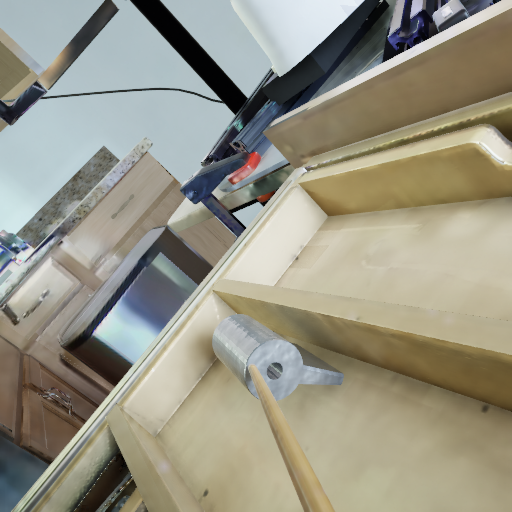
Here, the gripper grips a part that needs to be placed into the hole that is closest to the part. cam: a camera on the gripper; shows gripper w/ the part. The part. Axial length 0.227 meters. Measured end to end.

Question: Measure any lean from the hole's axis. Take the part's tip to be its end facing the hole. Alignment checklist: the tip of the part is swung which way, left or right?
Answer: right
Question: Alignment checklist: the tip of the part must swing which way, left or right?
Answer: left
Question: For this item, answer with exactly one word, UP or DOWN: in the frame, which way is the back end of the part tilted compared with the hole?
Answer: DOWN
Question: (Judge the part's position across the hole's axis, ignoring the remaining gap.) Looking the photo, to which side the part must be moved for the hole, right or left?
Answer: Right
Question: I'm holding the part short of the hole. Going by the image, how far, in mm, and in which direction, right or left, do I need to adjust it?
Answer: 10 mm, right
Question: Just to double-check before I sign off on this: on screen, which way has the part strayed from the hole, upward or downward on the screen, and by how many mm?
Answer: Upward, 3 mm
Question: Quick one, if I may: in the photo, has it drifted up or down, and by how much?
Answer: Up, 3 mm
